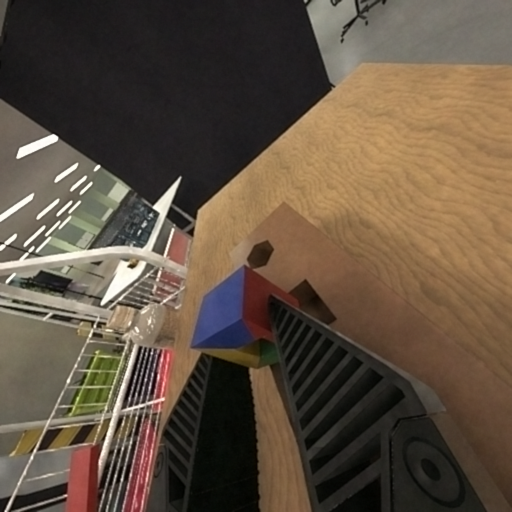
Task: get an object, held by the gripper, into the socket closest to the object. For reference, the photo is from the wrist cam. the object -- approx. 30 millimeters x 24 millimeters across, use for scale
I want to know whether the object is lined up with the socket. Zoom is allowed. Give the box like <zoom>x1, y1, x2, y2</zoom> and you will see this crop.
<zoom>200, 250, 380, 430</zoom>
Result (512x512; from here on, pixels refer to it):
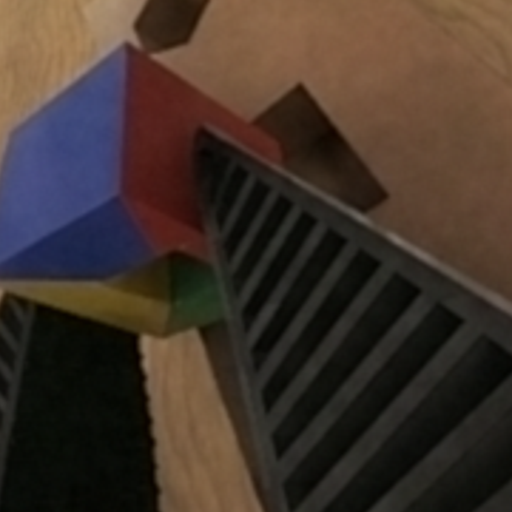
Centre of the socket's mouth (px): [269, 186]
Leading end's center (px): [221, 238]
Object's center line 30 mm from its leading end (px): [84, 171]
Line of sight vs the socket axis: 30.2 degrees
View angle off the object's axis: 44.5 degrees
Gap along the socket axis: 5 mm
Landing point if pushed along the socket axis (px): [235, 243]
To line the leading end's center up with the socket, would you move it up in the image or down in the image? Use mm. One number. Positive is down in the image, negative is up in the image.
-11
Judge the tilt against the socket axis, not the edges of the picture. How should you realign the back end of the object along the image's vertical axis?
Tilt it down
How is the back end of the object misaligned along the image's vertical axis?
Tilted up
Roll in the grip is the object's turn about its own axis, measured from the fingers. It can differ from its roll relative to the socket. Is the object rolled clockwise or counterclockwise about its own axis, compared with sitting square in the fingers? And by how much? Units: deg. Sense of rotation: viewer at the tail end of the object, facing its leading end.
Clockwise, 1.4 degrees
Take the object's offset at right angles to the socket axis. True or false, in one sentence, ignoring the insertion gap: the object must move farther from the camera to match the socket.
False, it must not move farther from the camera.
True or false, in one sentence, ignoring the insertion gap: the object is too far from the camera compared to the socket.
True, it is too far from the camera.
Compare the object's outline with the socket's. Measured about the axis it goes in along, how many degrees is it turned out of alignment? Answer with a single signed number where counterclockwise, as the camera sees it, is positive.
-14.6 degrees
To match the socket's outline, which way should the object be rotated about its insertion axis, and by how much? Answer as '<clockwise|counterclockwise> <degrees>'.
counterclockwise 14.6
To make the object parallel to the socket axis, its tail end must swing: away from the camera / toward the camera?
Toward
